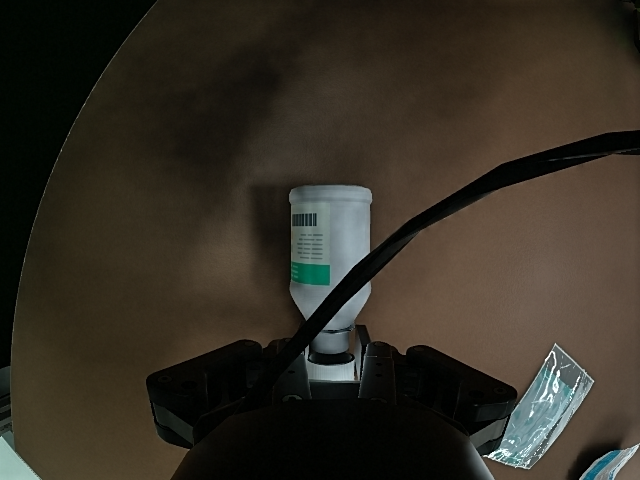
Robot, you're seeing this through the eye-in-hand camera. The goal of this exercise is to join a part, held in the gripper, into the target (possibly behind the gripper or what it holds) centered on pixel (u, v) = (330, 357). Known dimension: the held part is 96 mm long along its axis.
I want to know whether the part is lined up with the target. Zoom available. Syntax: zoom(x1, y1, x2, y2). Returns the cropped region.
zoom(220, 220, 410, 410)
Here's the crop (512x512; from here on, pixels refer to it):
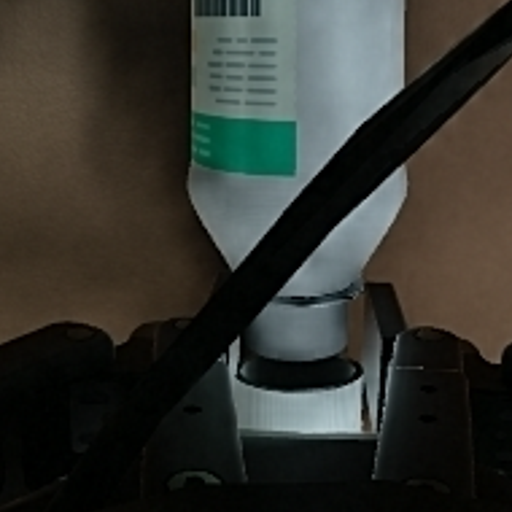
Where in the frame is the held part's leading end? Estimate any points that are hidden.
(295, 342)
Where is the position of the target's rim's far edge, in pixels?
(297, 352)
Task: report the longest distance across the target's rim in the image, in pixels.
113 px
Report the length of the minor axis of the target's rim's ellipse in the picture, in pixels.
37 px
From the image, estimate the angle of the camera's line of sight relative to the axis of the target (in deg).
70 deg
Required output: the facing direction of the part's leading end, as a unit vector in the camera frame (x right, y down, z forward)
[0.00, 1.00, 0.04]
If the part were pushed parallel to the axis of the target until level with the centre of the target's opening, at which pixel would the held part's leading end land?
(295, 365)
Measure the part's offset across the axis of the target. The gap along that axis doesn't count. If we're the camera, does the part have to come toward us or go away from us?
toward us
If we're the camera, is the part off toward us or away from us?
away from us
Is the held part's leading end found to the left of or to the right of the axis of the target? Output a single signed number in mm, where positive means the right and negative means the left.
-0.5
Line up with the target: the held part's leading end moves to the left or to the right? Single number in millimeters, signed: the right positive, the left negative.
0.5
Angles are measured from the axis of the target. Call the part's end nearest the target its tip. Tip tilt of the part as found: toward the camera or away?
As found, the tip is tilted 5° away from the camera.
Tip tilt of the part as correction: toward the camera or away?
As correction, the tip should be tilted 5° toward the camera.
